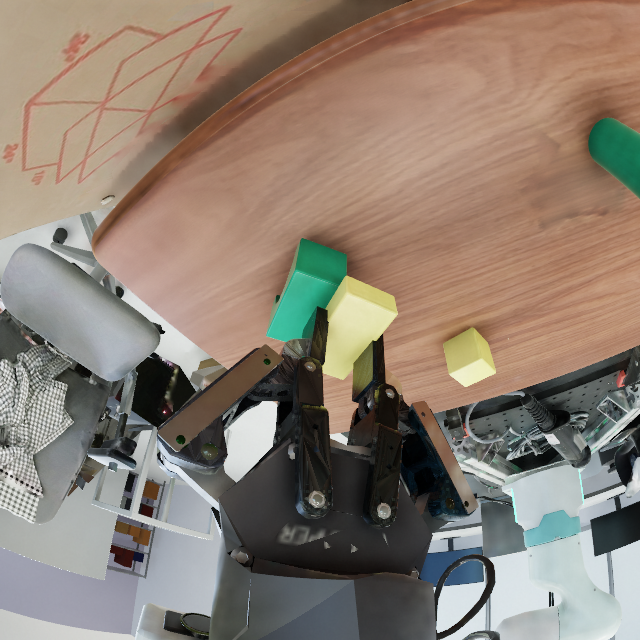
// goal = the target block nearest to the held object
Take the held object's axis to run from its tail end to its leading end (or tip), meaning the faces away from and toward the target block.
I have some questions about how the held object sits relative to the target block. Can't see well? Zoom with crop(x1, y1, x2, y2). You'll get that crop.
crop(210, 200, 460, 450)
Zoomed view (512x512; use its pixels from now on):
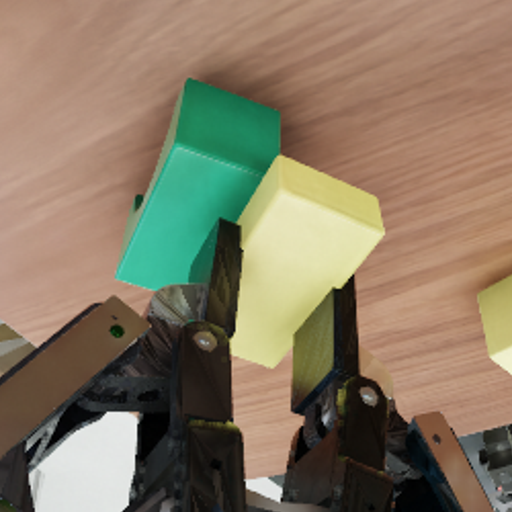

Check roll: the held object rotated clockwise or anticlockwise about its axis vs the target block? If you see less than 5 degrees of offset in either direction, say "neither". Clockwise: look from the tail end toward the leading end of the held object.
neither

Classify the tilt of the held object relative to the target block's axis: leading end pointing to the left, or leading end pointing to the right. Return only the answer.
Right

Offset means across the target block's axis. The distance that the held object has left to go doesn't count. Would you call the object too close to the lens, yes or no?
Yes

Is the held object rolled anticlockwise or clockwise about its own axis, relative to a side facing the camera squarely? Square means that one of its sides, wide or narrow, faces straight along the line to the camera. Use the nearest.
Clockwise

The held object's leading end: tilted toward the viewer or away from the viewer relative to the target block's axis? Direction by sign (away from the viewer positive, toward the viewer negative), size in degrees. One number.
+6

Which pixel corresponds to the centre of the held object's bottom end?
(275, 253)

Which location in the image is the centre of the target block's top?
(188, 234)

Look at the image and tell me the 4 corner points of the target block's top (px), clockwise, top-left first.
(175, 142), (282, 181), (199, 305), (111, 279)

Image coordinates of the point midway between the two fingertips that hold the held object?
(272, 266)

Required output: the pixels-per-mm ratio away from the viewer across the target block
2.4

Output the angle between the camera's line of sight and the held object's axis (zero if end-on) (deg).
43

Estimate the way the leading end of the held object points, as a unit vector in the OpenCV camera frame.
[0.09, -0.67, 0.74]

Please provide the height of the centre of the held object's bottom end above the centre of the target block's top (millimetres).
5.4

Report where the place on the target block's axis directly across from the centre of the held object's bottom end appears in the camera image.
(186, 249)

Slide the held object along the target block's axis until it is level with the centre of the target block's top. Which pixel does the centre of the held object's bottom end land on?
(276, 238)

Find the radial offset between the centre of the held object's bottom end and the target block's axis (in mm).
24.6
